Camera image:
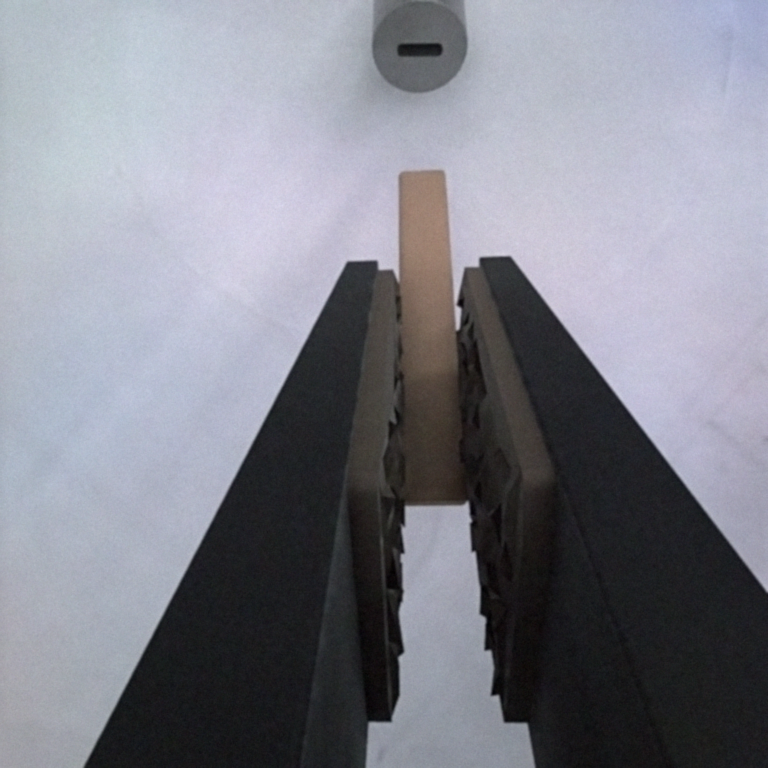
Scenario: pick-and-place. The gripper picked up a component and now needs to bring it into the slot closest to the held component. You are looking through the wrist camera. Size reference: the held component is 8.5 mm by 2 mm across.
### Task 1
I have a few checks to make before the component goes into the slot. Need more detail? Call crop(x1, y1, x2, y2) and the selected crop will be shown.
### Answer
crop(220, 20, 580, 380)
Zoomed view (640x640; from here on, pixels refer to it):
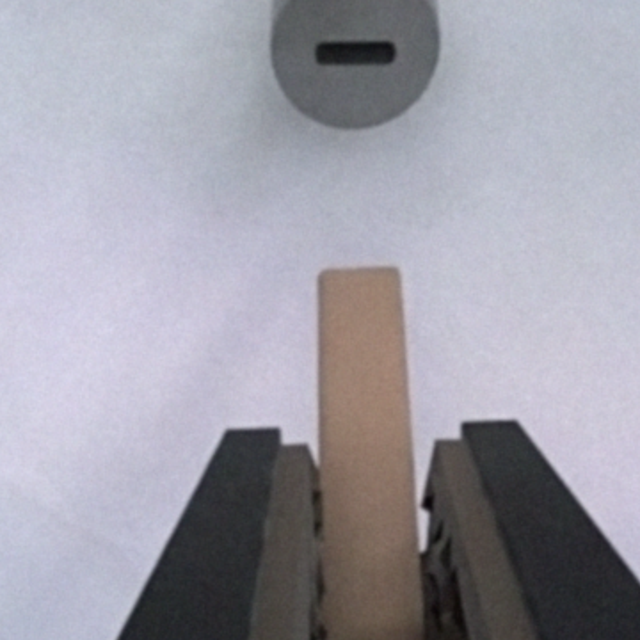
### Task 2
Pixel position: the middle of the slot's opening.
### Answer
(355, 53)
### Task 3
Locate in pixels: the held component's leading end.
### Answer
(359, 272)
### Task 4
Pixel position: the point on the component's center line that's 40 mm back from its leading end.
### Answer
(370, 590)
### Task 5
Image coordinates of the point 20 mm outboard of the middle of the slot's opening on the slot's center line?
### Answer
(358, 169)
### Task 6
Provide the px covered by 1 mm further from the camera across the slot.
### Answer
8.7
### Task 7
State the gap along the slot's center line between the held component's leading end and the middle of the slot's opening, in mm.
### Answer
29.5 mm
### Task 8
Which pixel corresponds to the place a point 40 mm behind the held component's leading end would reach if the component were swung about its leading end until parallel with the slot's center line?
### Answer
(368, 605)
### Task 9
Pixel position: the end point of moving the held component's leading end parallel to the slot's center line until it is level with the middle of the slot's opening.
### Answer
(354, 94)
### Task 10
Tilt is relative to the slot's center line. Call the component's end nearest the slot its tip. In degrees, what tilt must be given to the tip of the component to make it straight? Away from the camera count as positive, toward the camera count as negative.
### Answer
-3.2°
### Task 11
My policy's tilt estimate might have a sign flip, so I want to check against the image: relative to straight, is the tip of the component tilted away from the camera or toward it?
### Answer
The tip is tilted away from the camera.
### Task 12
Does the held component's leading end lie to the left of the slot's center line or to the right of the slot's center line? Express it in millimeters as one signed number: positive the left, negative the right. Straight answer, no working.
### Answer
+0.3
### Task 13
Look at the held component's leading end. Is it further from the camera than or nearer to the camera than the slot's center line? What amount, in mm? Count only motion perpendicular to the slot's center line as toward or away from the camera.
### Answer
Further, 4.9 mm
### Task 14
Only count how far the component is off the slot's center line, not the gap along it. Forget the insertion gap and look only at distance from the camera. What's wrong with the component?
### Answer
Too far from the camera.
